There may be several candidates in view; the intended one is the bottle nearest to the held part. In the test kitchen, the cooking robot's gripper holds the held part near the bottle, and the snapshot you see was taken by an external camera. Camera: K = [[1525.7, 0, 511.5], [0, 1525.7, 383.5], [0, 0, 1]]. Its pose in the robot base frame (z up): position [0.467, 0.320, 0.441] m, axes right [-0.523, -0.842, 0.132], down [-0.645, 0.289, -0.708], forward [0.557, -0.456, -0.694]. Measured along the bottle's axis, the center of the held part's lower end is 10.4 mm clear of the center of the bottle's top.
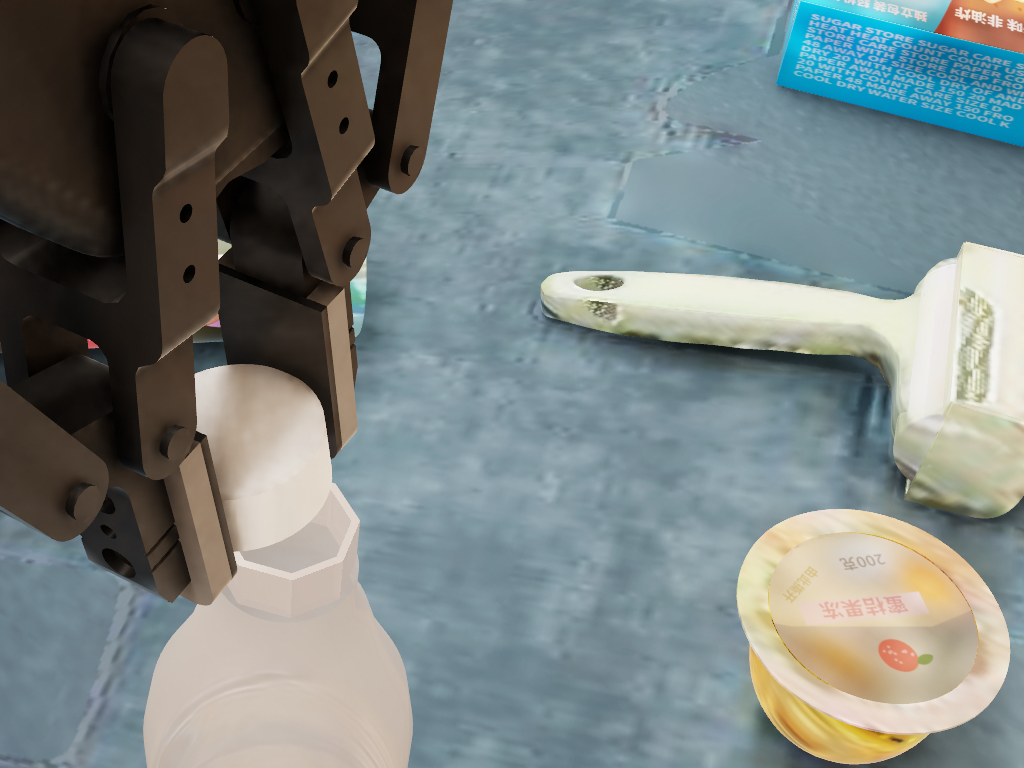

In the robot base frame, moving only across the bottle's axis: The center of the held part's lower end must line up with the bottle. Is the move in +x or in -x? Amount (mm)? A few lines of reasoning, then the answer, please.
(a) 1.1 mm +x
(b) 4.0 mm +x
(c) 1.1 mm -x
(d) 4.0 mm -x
Move right ≈ 8.0 mm, along [-0.45, -0.89, 0.00]
Move away from the camera ≈ -0.5 mm, along [0.89, -0.45, 0.00]
x: 8.0 × -0.45 + -0.5 × 0.89 = -4.0 mm
=> d
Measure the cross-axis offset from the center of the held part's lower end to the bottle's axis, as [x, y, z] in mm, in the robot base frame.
[-4.0, -6.9, 0.0]
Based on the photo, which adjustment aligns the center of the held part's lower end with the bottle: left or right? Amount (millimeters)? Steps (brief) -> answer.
Leading end at x=242, y=481, bottle at x=288, y=523
Gap along the axis ≈ 10.4 mm
Pushed straight on, it lands at x=242, y=520
Its miss has a component of 46.0 px left
Scale that way ≈ 5.77 px/mm
Offset = 46.0 / 5.77 = 8.0 mm
=> 8.0 mm right
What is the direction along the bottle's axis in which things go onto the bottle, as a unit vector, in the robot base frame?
[0.00, 0.00, -1.00]
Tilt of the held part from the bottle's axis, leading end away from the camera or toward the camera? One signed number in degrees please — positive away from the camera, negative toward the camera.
1
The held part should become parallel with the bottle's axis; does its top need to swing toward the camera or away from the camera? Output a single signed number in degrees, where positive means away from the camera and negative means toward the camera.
1
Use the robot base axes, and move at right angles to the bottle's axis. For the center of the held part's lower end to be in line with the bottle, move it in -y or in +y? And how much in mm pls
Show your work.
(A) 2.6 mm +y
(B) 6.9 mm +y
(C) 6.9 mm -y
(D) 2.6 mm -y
Move right ≈ 8.0 mm, along [-0.45, -0.89, 0.00]
Move away from the camera ≈ -0.5 mm, along [0.89, -0.45, 0.00]
y: 8.0 × -0.89 + -0.5 × -0.45 = -6.9 mm
=> C
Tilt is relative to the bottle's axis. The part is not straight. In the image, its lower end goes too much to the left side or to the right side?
right
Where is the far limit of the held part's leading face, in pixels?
x=245, y=416
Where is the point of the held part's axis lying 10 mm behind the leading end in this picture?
x=234, y=441
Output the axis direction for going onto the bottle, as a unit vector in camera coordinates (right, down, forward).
[-0.13, 0.71, 0.69]
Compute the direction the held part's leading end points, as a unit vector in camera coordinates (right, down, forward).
[0.01, 0.70, 0.72]
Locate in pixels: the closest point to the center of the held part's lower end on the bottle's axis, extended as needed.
x=290, y=484
